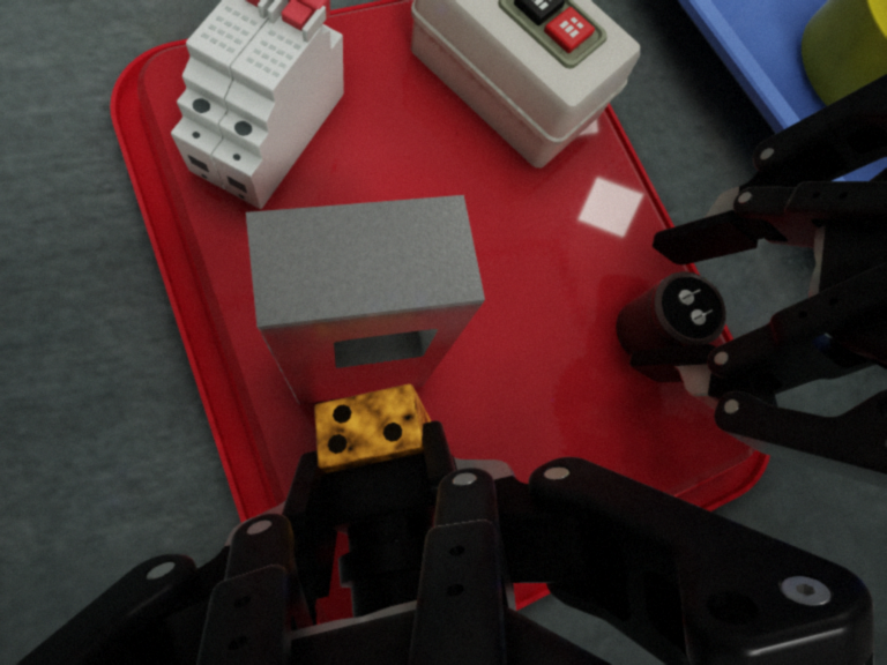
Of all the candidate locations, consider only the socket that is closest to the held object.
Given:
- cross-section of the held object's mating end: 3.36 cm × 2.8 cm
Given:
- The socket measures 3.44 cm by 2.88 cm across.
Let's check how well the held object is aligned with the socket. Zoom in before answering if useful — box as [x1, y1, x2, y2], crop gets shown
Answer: [220, 230, 650, 660]
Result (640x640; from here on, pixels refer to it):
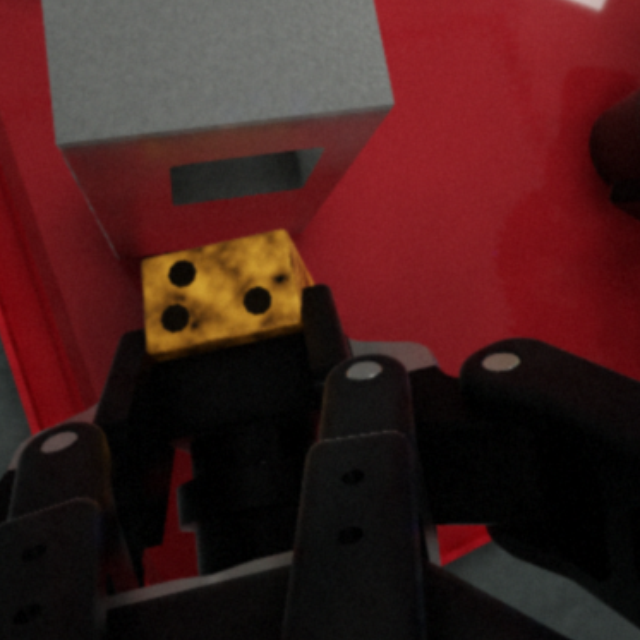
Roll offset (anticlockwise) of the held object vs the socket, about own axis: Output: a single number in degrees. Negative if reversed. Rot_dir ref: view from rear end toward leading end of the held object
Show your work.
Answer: Across its leading end, its midline runs from (167, 285) to (301, 256)
Matched to the socket, that would run from (163, 279) to (302, 263)
So it's rolled about 15° anticlockwise
Final answer: 15
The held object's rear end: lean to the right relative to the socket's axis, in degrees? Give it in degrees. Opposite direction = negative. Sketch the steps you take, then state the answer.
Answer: Leading end at (234, 271)
50 mm back along its center line: (267, 539)
If it were straight, that would be at (273, 535)
The difference has a component of 5.5 px to the left
At about 5.6 px/mm, that's 5.5 / 5.6 = 1.0 mm
Its rear end leans asin(1.0 / 50) = 1° that way, so its leading end points to the right
Final answer: -1
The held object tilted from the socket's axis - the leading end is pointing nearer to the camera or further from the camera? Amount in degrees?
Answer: 14° further
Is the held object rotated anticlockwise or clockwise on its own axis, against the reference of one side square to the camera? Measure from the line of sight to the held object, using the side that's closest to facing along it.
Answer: anticlockwise
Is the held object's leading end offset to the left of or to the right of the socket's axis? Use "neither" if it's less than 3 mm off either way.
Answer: left
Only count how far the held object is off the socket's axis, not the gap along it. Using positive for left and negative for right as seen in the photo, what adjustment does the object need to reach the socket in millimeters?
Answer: -4.6 mm
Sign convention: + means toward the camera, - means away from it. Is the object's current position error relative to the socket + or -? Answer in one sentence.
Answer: The error is -.
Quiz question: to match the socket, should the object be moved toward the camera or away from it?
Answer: Toward it
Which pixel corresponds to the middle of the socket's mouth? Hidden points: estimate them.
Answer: (243, 178)
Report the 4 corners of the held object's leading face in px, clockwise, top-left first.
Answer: (138, 258), (285, 225), (315, 282), (191, 308)
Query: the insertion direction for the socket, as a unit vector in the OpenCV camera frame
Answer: [-0.17, -0.96, 0.24]
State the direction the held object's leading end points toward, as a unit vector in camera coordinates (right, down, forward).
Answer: [-0.17, -0.87, 0.47]
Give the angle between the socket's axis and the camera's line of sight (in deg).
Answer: 77
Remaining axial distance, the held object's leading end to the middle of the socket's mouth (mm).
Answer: 17.5 mm
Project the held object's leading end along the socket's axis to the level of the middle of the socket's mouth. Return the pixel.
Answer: (221, 187)
